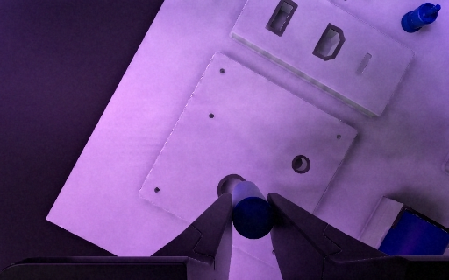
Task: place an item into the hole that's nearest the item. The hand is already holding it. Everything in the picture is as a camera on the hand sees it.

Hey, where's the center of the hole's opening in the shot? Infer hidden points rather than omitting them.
(233, 190)
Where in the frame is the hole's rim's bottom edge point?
(233, 203)
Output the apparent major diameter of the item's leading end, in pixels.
28 px
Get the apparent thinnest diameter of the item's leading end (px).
27 px
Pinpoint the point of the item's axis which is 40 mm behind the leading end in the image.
(251, 211)
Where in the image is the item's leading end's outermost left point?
(232, 194)
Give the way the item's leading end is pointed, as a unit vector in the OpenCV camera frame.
[0.04, 0.05, 1.00]
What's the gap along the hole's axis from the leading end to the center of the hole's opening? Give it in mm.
Can't tell exactly from nearly end-on: roughly 22 to 40 mm. A side view would settle it.
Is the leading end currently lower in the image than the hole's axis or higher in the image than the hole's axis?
Higher
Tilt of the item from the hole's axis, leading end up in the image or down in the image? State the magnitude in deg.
Down, 5°
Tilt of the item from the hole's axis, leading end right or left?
Right
